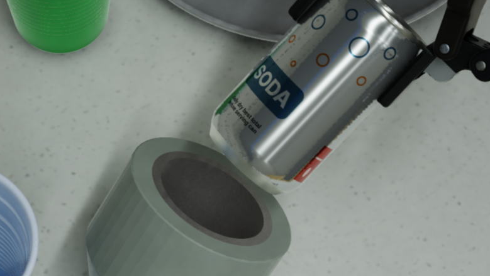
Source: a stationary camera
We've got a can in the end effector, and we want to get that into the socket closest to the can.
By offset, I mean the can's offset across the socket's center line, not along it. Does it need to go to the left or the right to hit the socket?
left
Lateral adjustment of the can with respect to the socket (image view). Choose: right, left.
Left
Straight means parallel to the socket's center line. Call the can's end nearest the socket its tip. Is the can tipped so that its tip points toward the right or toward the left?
Its tip points toward the left.
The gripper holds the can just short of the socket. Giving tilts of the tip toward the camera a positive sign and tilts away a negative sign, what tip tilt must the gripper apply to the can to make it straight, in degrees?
-19.0°
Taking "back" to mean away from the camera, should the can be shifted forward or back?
back
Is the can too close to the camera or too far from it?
Too close
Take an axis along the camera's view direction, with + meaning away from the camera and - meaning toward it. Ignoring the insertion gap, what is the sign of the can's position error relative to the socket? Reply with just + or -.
-
